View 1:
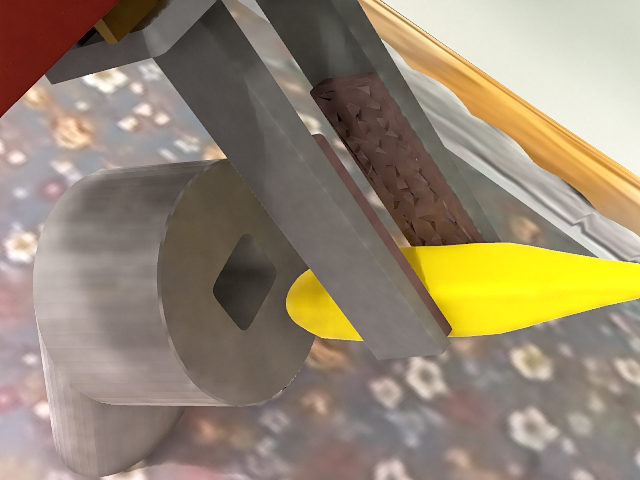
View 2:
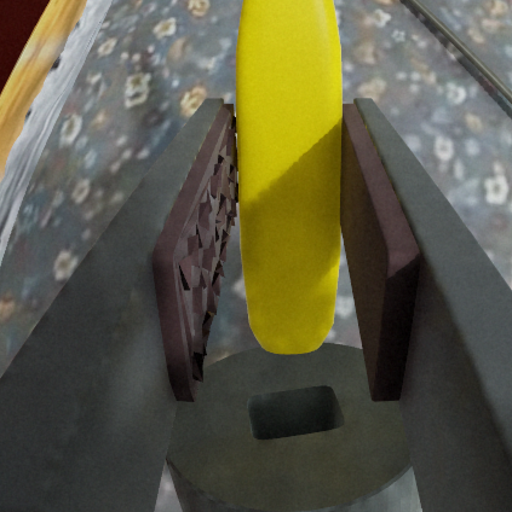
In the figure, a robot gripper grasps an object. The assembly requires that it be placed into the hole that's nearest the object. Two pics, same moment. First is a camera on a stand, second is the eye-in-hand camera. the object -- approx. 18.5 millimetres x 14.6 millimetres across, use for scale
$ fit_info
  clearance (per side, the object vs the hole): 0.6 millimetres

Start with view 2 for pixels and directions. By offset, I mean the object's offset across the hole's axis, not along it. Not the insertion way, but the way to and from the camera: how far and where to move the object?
5 mm closer to the camera
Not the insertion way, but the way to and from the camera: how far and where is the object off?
5 mm too far from the camera
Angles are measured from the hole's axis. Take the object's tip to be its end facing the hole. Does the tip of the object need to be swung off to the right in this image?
Yes.
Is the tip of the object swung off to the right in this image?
No.
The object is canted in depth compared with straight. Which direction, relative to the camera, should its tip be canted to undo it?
Toward the camera
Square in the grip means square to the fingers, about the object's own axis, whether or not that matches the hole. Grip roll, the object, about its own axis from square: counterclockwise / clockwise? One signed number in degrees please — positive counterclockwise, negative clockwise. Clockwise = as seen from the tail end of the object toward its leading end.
3
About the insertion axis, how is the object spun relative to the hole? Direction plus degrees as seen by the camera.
CW 6°
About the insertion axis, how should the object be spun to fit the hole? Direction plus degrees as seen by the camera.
CCW 6°
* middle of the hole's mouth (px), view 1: (245, 281)
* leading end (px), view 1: (305, 298)
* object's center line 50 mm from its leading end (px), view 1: (468, 290)
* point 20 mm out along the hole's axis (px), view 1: (310, 279)
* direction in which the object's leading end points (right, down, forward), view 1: [-0.71, 0.05, 0.71]
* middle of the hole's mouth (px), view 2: (294, 411)
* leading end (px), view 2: (291, 340)
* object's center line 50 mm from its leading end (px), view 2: (288, 104)
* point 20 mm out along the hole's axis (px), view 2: (286, 336)
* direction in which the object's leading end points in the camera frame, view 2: [0.00, 0.96, 0.27]
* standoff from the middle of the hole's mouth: 1.6 cm
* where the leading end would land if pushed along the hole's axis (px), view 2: (296, 396)
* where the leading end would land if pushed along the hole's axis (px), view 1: (254, 299)
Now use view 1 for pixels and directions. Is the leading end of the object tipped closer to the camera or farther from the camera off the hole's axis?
farther
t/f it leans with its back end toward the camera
true
